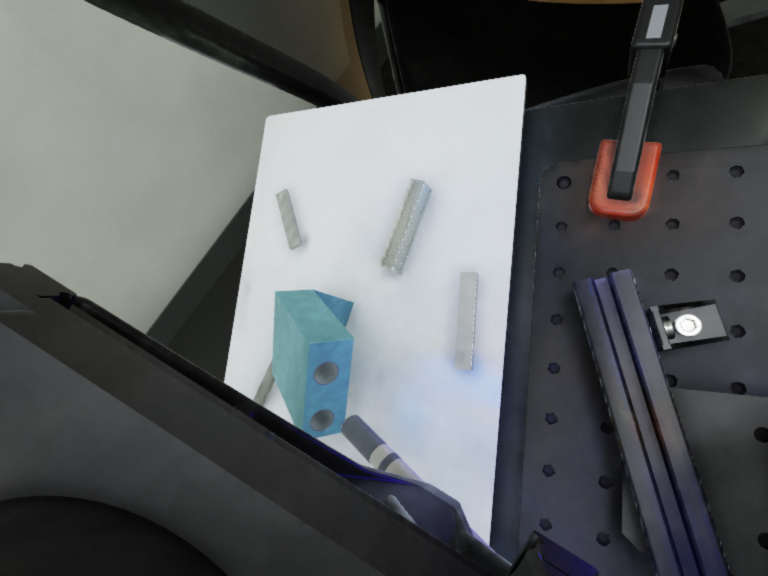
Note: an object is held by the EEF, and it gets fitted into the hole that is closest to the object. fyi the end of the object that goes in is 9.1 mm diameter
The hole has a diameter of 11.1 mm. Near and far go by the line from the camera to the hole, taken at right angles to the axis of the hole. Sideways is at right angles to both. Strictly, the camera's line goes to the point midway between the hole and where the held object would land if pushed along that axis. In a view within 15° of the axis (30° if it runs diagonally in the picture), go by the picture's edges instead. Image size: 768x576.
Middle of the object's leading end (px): (349, 423)
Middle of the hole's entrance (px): (326, 373)
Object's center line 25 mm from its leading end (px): (391, 466)
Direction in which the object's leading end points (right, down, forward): [-0.64, -0.41, 0.65]
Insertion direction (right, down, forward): [-0.44, -0.35, 0.83]
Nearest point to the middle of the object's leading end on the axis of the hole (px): (353, 416)
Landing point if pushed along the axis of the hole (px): (322, 379)
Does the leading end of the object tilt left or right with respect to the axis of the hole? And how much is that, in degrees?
Left, 10.4 degrees
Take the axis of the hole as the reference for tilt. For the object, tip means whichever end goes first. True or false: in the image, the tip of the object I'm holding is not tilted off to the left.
False
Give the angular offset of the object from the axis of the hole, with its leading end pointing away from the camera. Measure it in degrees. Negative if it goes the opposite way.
-12.6
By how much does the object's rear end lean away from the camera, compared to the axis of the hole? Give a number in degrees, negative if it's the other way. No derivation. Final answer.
12.6
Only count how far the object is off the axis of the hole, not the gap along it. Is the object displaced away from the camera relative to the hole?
Yes
